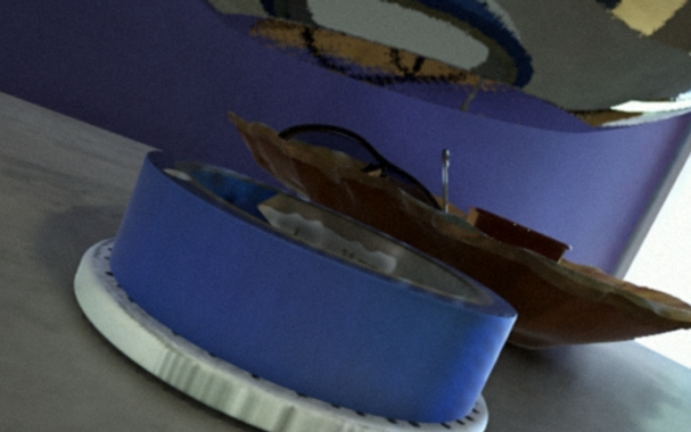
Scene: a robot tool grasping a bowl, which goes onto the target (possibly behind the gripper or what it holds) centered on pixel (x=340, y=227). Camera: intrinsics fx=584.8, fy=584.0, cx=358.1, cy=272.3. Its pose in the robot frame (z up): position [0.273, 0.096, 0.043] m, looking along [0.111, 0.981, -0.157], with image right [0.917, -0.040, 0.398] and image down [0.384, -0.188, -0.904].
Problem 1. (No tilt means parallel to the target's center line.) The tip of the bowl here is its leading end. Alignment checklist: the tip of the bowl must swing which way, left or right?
left
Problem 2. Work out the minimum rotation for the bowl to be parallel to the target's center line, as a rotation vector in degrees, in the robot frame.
[-3, 7, 0]
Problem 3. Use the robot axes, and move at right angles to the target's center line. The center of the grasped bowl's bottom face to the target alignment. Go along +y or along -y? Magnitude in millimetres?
Can't tell exactly from this view: probably between 2 mm -y and 9 mm +y. I'd look again from closer, or from another side.
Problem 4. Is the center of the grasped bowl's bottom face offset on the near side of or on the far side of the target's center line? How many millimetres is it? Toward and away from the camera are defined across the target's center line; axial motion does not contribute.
Can't tell exactly from this view: probably between 15 mm to the near side and 3 mm to the near side. I'd look again from closer, or from another side.
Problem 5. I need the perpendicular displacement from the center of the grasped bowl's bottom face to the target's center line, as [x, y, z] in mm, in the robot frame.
[-0.1, 4.6, 0.0]
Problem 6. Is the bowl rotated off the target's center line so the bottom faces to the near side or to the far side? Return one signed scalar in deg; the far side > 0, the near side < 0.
4
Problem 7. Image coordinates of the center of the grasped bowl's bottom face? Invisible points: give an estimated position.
(405, 80)
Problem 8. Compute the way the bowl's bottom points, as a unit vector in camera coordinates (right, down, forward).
[-0.28, 0.93, 0.23]
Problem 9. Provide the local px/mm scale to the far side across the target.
0.4
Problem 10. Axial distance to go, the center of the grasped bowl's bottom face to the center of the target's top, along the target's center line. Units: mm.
37 mm
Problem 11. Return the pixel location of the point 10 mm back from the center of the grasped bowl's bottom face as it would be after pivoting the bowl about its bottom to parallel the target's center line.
(423, 38)
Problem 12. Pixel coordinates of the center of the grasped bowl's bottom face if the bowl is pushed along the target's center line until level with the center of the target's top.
(340, 230)
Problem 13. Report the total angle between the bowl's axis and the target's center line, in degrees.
8°
